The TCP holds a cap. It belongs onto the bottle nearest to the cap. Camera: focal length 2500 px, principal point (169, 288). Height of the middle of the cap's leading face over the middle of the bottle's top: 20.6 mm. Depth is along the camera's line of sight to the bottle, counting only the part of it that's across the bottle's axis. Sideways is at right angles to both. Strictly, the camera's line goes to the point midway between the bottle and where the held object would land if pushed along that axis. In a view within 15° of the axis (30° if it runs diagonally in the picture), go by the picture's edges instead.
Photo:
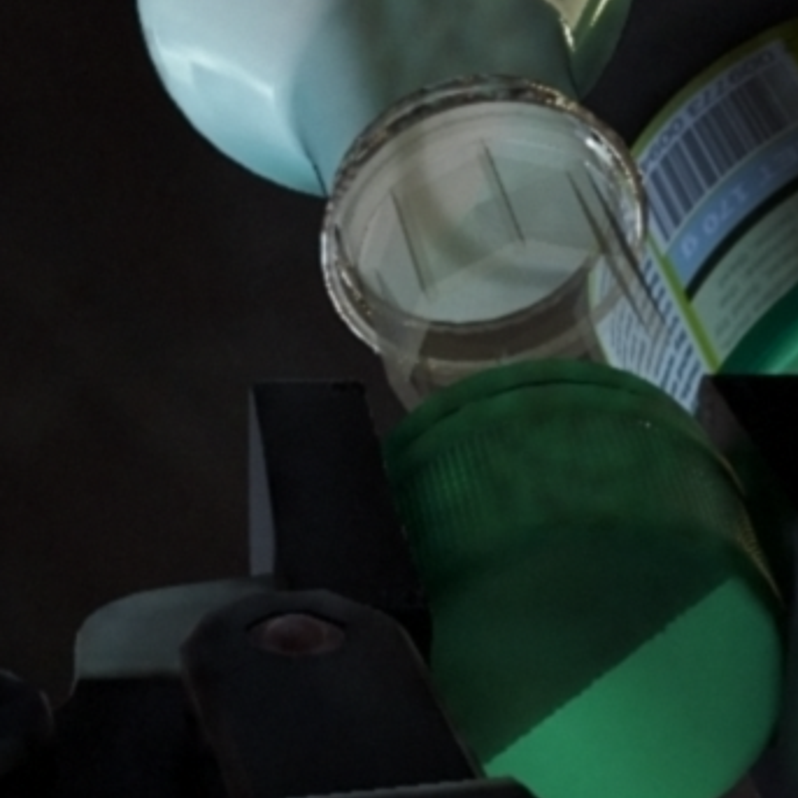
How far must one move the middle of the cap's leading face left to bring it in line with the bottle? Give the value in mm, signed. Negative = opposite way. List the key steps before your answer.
Leading end at (538, 521), bottle at (530, 359)
Gap along the axis ≈ 20.6 mm
Pushed straight on, it lands at (480, 351)
Its miss has a component of 43.7 px left
Scale that way ≈ 13.75 px/mm
Offset = 43.7 / 13.75 = 3.2 mm
So: -3.2
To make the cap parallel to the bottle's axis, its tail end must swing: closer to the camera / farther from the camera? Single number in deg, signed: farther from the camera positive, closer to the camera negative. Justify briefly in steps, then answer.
If it were straight, the cap would be seen about 39° from end-on
It's seen about 33° from end-on
Its tail end leans 39 - 33 = 6° closer to the camera, so its leading end points farther from the camera
So: 6
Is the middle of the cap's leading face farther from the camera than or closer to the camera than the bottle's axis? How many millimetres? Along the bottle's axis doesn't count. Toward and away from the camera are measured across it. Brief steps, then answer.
Leading end at (538, 521), bottle at (530, 359)
Gap along the axis ≈ 20.6 mm
Pushed straight on, it lands at (480, 351)
Its miss has a component of 23.4 px closer to the camera
Scale that way ≈ 11.15 px/mm
Offset = 23.4 / 11.15 = 2.1 mm
So: Closer, 2.1 mm
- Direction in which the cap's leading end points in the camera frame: [-0.03, -0.45, 0.89]
